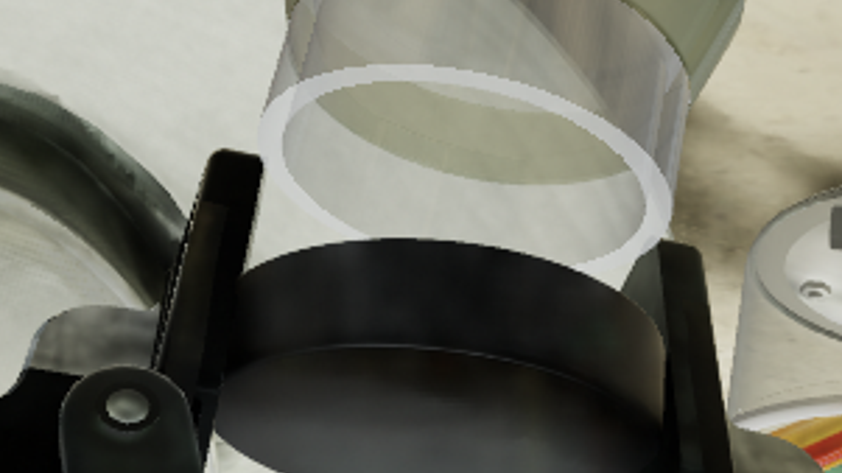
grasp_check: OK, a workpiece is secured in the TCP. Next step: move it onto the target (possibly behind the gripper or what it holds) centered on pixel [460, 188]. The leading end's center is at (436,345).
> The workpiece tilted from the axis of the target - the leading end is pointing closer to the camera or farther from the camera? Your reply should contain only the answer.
Farther
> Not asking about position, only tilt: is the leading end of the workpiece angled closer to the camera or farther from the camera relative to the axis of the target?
Farther
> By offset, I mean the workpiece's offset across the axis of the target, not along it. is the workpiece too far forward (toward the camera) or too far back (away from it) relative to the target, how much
too far back, 26 mm
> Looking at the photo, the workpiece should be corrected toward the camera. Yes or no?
Yes
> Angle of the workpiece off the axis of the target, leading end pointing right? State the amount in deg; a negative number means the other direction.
-7
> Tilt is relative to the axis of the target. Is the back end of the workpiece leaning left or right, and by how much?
Right, 7°
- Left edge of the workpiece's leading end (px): (216,318)
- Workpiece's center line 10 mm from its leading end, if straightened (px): (417,428)
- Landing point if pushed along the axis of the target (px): (448,294)
